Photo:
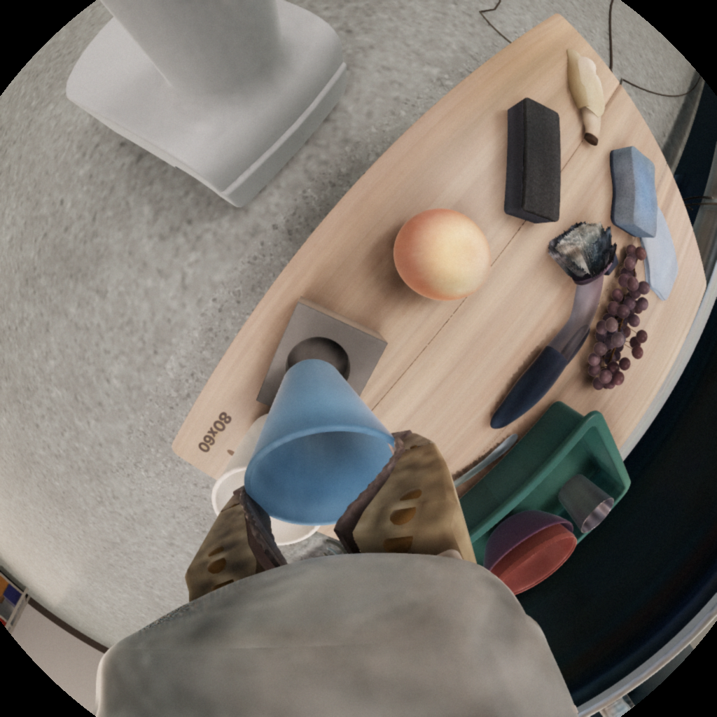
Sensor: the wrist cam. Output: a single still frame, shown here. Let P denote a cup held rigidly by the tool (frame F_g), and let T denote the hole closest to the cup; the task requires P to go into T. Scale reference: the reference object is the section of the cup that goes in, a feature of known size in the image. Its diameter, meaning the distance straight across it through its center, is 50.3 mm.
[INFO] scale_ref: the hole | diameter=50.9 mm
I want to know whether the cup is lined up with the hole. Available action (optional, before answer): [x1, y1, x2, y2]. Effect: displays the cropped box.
[200, 270, 470, 540]
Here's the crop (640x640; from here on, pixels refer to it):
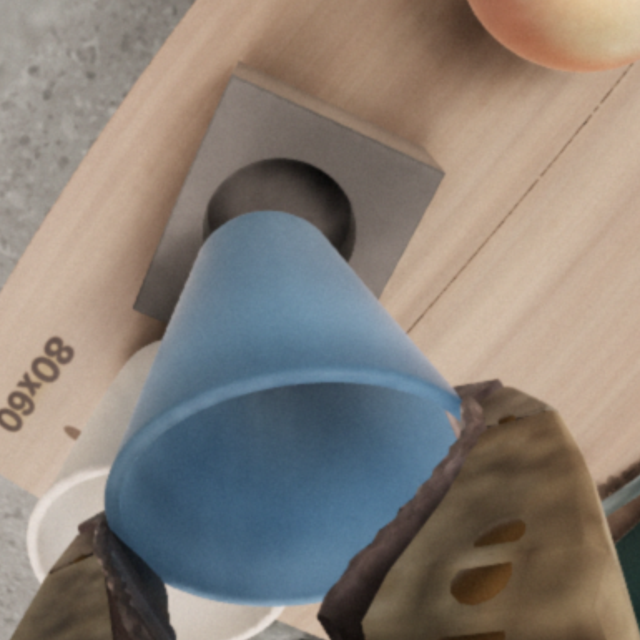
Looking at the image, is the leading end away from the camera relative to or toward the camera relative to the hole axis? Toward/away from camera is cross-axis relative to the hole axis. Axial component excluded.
Away
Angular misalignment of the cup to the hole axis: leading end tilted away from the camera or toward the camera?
Toward
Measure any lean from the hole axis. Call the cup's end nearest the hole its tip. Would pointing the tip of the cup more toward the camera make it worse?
Yes
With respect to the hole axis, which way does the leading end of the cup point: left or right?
Left
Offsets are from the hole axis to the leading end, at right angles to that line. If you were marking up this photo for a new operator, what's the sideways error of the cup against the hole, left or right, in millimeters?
Left, 4.5 mm
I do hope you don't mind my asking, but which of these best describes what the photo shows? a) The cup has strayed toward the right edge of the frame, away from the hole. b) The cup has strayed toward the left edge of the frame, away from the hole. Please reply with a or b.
b
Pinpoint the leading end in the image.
[264, 266]
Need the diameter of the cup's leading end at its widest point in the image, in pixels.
134 px
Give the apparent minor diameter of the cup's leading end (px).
110 px
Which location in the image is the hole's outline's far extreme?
[278, 303]
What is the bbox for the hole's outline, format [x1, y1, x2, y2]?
[202, 158, 355, 303]
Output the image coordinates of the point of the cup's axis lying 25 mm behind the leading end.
[272, 317]
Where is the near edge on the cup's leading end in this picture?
[267, 208]
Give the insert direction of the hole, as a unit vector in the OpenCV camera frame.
[-0.13, -0.31, 0.94]
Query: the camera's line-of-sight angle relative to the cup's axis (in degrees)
35°
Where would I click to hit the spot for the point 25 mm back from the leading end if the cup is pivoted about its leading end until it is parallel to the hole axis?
[263, 301]
